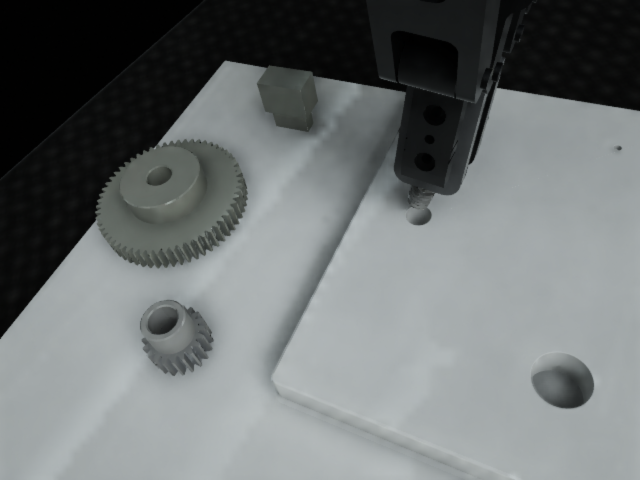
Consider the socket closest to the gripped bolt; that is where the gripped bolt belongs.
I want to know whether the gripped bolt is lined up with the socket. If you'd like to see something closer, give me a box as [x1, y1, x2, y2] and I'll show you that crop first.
[380, 160, 480, 260]
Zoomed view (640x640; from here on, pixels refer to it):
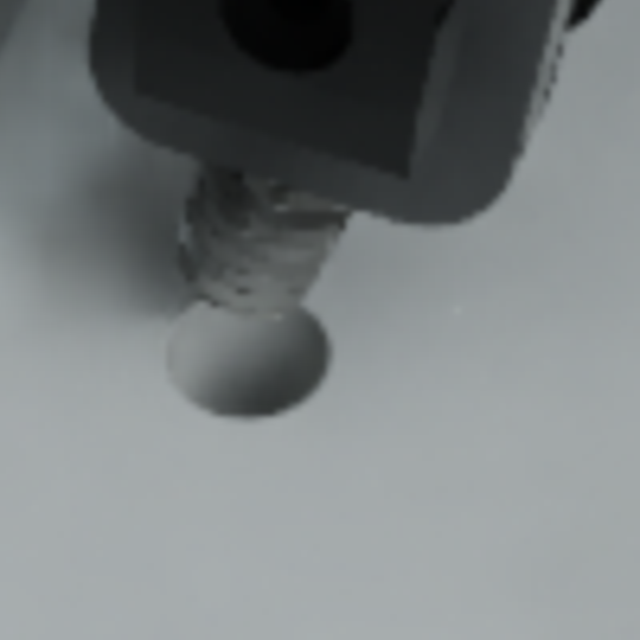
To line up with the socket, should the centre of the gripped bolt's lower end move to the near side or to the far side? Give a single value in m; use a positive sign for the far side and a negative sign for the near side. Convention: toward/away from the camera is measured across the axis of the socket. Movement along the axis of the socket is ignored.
-0.0025
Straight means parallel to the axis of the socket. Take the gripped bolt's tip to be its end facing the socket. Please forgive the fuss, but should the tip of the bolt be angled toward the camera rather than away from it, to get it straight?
No
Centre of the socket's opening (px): (247, 352)
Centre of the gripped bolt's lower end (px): (236, 269)
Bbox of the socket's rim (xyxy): [167, 290, 327, 415]
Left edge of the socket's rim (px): (166, 355)
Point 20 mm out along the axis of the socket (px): (241, 114)
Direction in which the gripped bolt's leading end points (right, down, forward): [-0.24, 0.64, 0.73]
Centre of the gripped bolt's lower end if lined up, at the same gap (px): (246, 303)
